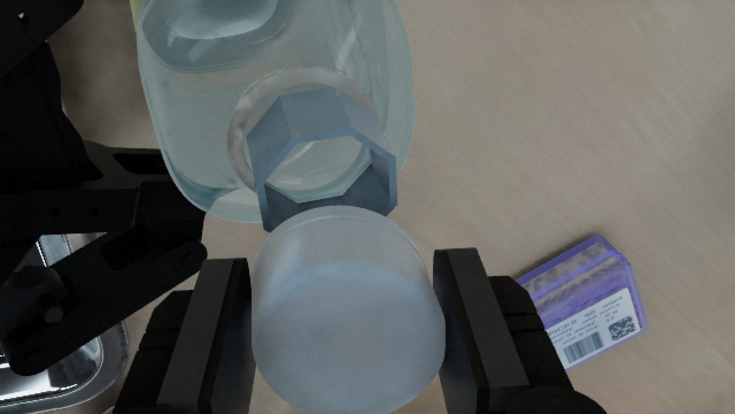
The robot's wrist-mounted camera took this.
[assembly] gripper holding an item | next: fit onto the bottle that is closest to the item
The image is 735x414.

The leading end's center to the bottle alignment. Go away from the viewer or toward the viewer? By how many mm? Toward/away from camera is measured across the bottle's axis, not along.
Toward, 13.3 mm

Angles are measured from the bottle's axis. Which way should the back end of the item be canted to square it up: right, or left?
It should be canted right.

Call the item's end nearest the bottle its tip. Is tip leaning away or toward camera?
away

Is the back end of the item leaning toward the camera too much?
Yes

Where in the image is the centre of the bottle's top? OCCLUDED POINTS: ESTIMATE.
[328, 194]

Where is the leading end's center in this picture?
[338, 282]

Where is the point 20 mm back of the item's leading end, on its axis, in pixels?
[339, 350]

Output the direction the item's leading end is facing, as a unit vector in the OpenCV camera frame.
[-0.05, -0.45, 0.89]

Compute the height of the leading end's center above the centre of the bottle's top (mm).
8.9 mm

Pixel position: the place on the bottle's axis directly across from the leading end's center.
[338, 221]

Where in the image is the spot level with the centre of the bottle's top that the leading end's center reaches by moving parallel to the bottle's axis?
[329, 252]

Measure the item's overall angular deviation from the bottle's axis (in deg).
13 degrees
